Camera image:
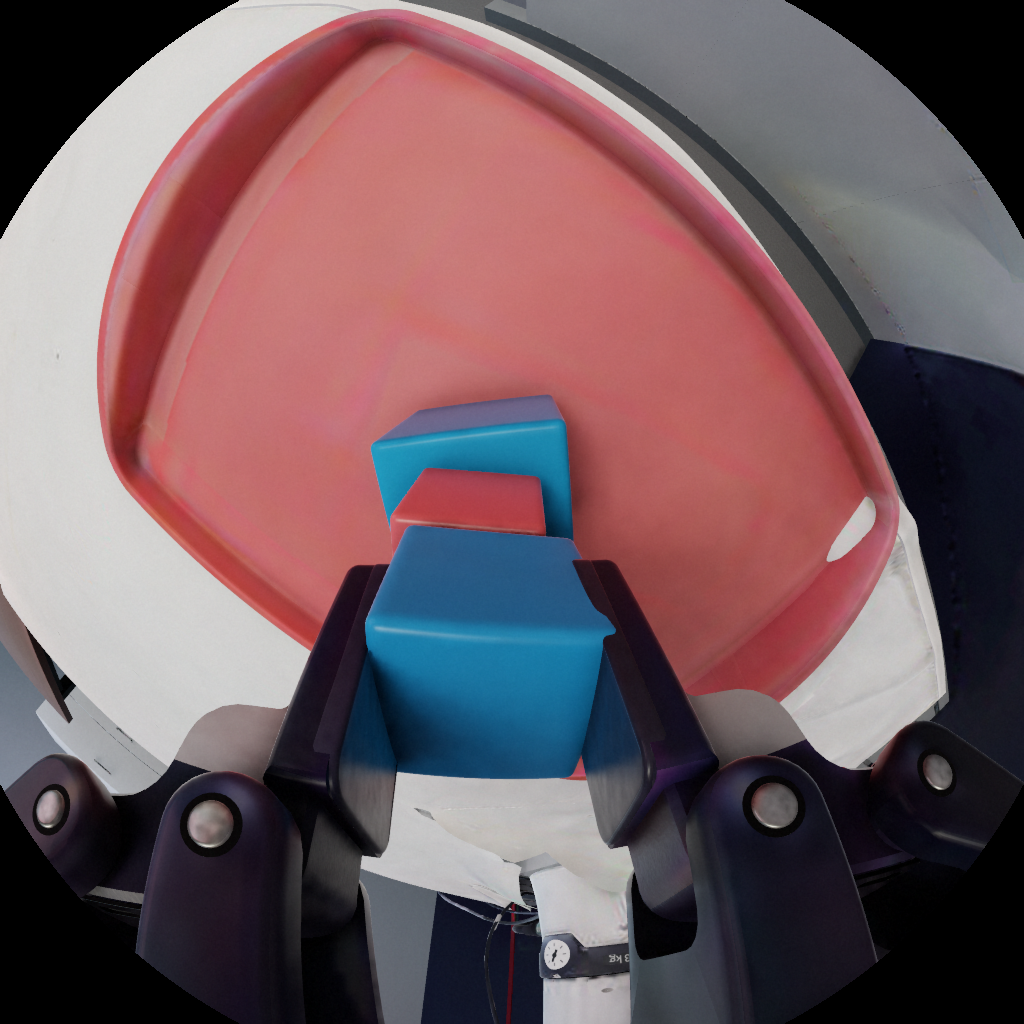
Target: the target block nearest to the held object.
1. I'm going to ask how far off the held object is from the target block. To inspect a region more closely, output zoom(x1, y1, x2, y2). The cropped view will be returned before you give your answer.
zoom(320, 440, 700, 820)
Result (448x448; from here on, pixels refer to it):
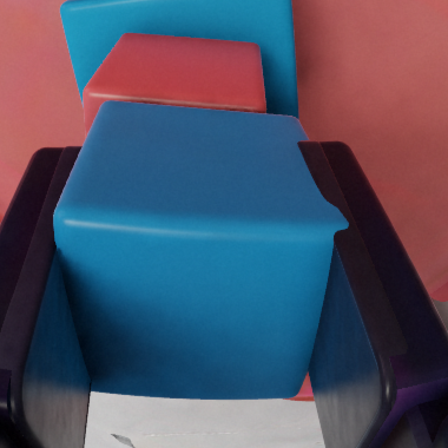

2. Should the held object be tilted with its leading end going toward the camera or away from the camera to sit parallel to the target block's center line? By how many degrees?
Toward, 6 degrees

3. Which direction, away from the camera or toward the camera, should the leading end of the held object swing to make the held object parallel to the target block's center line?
Toward

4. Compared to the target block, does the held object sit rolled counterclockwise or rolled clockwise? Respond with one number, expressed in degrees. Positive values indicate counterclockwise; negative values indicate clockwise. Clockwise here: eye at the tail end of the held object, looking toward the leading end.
-2

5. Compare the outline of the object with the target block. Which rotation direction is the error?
Clockwise

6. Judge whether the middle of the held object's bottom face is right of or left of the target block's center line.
Right

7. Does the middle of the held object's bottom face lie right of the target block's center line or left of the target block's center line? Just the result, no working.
Right

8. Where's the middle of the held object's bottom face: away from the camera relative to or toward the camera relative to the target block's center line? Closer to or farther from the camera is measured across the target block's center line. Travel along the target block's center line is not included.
Toward

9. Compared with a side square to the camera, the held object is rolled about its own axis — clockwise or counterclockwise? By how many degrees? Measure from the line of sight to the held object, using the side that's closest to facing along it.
Clockwise, 6 degrees

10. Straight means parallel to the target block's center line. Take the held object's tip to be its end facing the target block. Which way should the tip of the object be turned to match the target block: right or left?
Right

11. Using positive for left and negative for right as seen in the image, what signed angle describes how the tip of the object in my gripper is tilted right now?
5°
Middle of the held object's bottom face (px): [192, 190]
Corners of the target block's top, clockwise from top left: [79, 88], [268, 104], [248, 245], [91, 229]
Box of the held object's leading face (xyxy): [101, 95, 299, 264]
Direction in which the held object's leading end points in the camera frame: [-0.07, -0.33, 0.94]
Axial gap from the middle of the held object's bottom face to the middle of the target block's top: 4.5 mm
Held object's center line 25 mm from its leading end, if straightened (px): [174, 317]
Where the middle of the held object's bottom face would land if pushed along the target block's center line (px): [195, 174]
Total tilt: 8 degrees
